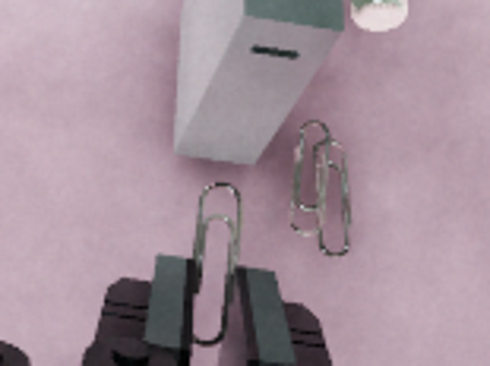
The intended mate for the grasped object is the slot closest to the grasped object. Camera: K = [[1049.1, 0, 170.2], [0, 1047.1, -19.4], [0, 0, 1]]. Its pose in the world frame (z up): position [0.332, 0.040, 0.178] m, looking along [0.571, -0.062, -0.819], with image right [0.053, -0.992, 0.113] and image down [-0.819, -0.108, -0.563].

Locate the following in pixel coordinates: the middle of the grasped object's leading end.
(223, 182)
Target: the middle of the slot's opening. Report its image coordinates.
(275, 52)
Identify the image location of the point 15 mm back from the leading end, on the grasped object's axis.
(214, 265)
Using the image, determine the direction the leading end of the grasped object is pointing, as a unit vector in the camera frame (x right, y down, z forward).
[0.13, -0.81, 0.58]
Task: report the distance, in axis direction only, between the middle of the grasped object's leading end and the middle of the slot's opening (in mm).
26.9
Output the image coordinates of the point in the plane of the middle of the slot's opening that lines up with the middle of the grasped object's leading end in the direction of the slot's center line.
(227, 50)
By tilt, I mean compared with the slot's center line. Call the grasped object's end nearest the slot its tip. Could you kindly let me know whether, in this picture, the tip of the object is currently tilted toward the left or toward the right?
The tip is tilted toward the right.
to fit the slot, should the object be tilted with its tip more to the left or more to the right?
left
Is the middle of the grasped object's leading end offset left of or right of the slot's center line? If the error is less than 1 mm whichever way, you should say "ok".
left
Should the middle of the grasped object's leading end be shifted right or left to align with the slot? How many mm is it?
9.0 mm right
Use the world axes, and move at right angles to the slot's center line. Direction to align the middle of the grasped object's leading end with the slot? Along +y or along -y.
-y
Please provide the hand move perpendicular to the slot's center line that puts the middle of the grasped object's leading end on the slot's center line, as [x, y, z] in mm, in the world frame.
[0.0, -9.0, 1.0]
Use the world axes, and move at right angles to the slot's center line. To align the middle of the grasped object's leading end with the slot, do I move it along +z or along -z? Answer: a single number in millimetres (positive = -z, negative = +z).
-1.0
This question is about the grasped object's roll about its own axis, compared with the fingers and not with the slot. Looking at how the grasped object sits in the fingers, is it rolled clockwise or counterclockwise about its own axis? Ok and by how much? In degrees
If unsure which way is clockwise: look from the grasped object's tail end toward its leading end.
Hard to tell from this view: somewhere between 12° clockwise and 21° counterclockwise. I'd look again from closer, or from another side.
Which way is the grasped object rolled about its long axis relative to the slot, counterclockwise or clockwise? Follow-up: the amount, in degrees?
Unclear from this view: probably between 25° clockwise and 8° counterclockwise. I'd look again from closer, or from another side.
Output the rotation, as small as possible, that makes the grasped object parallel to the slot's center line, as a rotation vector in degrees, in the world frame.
[0, 0, 4]
